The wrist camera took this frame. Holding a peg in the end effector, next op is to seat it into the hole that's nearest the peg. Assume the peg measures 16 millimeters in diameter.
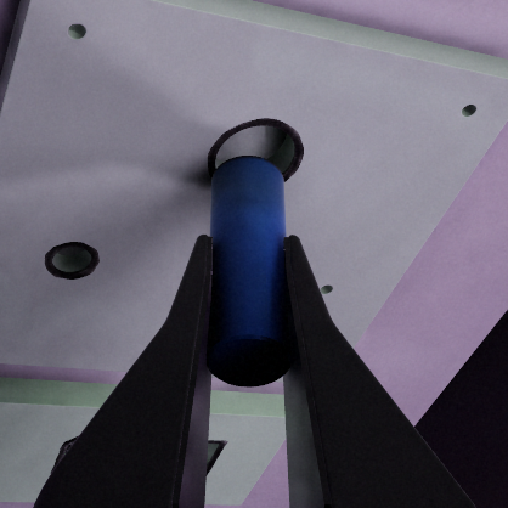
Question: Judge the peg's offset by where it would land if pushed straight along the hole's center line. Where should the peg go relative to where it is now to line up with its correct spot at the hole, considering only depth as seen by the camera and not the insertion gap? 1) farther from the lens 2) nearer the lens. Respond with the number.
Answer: 2
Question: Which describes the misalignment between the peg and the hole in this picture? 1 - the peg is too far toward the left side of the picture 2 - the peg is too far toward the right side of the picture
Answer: 1
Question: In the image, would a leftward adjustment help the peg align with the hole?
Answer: No
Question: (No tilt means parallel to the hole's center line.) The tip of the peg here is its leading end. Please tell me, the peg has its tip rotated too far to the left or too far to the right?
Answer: Too far to the right.
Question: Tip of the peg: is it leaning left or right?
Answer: Right.
